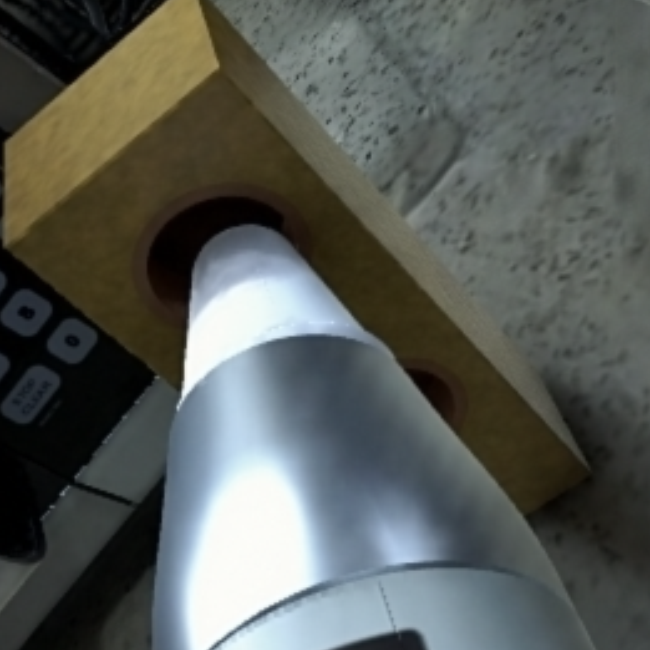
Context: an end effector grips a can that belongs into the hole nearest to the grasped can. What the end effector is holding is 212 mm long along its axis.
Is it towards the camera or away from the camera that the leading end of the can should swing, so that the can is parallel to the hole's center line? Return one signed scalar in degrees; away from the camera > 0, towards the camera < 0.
+4
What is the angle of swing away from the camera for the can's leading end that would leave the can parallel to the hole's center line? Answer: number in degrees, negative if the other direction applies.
+4
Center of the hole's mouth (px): x=222, y=261
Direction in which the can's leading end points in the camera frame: [-0.18, -0.66, 0.73]
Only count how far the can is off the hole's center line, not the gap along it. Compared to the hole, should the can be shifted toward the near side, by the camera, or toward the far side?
Toward the far side, 2.1 mm.
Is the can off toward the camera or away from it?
toward
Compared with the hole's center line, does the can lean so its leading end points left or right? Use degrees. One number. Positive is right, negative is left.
-1
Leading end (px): x=241, y=258
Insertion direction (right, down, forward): [-0.15, -0.62, 0.77]
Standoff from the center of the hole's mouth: 3.6 mm
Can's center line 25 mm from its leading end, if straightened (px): x=265, y=344
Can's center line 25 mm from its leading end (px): x=269, y=350
